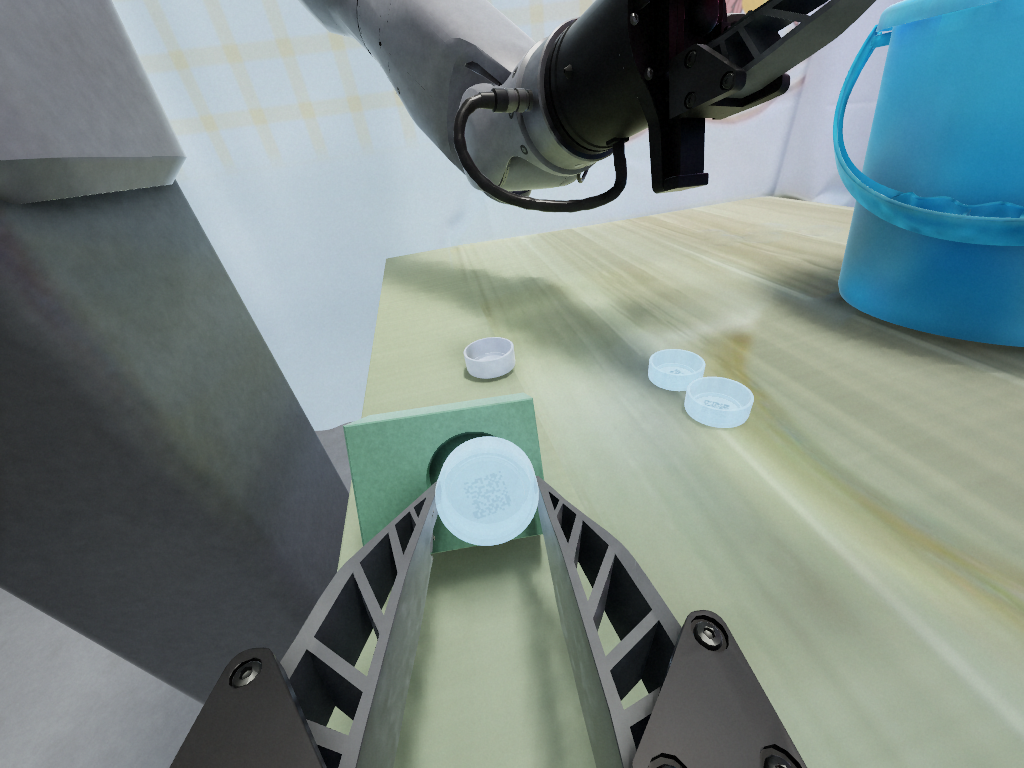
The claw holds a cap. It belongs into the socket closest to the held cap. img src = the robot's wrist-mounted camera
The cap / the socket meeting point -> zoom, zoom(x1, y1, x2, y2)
zoom(350, 360, 590, 600)
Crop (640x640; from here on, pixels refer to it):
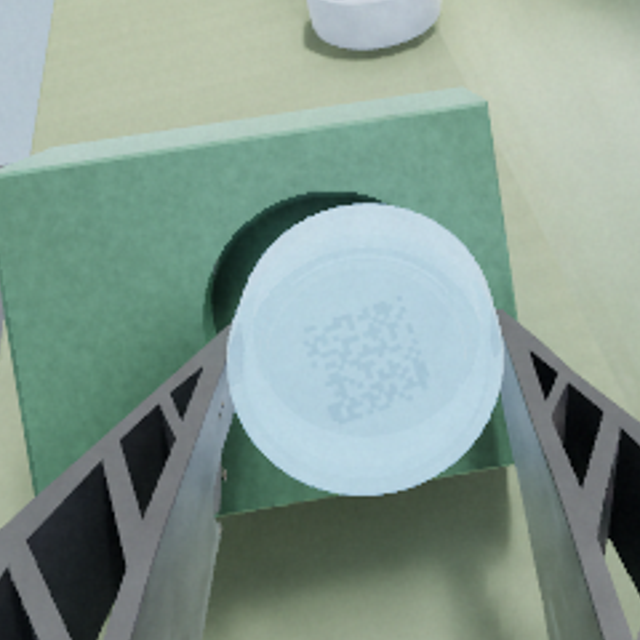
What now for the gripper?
Tilt the cap's back end 4° toward the camera, pivoting on its leading end. Move the cap 4.9 mm left. Then push it straight in.
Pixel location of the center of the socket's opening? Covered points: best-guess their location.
(330, 315)
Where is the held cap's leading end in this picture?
(367, 327)
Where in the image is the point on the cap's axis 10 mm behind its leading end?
(366, 360)
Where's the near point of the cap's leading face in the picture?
(370, 202)
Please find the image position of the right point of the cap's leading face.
(494, 329)
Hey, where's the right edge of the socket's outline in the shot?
(454, 315)
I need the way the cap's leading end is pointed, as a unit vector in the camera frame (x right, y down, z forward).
[-0.05, -0.12, 0.99]
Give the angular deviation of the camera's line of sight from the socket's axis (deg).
17°
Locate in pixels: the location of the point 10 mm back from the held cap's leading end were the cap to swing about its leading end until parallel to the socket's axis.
(368, 353)
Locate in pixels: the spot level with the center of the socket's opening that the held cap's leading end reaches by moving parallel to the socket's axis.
(366, 315)
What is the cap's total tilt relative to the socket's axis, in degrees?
5°
